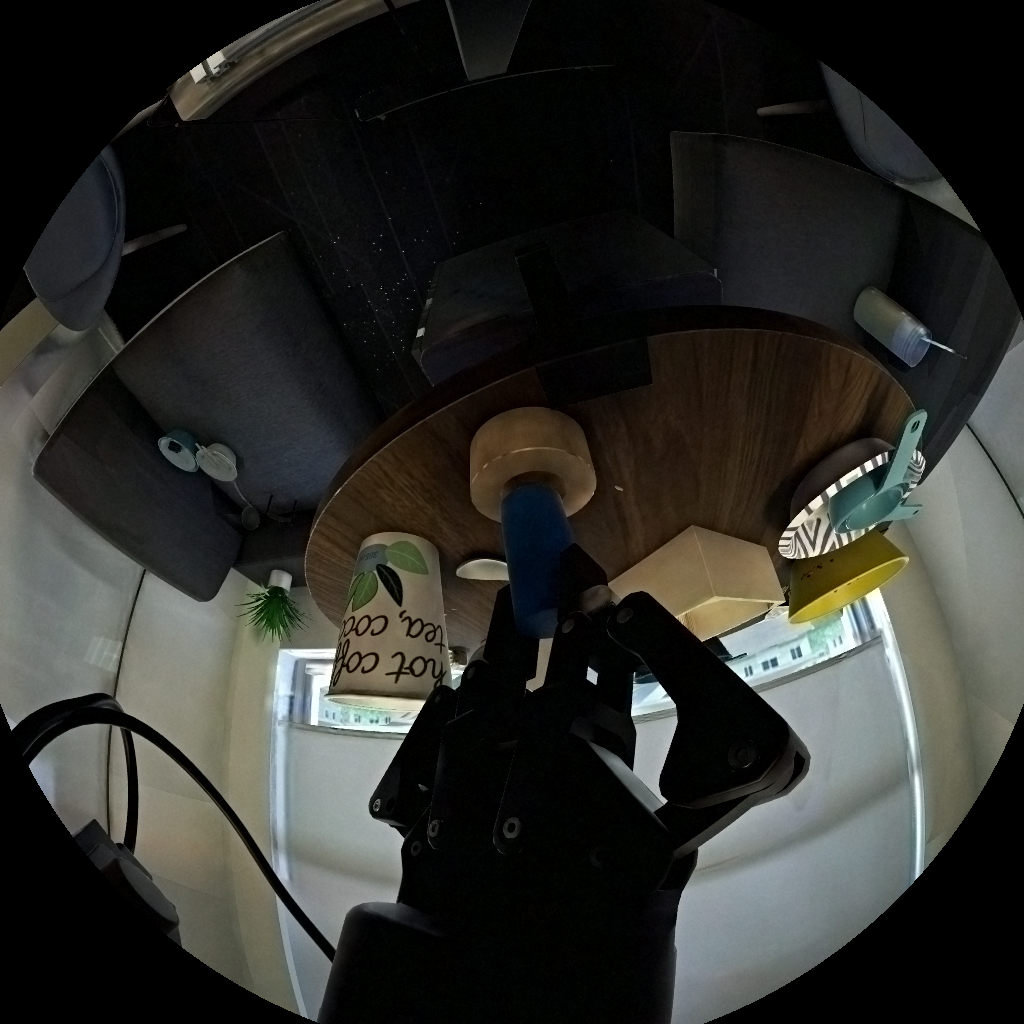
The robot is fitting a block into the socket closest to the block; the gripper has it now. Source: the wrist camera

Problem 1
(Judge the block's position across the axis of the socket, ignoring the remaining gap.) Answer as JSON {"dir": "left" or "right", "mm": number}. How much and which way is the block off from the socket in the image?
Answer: {"dir": "left", "mm": 2.2}
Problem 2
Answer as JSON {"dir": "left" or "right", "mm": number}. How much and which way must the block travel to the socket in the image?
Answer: {"dir": "right", "mm": 2.2}
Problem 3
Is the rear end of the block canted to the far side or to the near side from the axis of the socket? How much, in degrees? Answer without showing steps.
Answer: 6° to the near side
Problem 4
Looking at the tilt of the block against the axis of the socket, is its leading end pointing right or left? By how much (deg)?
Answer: 4° left
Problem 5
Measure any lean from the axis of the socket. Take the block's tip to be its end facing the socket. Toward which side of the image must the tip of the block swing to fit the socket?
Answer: Right
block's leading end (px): [530, 506]
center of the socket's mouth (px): [533, 492]
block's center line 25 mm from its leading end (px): [540, 550]
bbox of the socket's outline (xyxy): [500, 470, 566, 511]
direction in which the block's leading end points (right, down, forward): [-0.12, -0.75, 0.65]
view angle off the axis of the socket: 53°
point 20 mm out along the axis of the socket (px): [538, 528]
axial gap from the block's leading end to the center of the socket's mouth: 8.1 mm
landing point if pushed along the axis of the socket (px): [529, 493]
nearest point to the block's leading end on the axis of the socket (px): [535, 506]
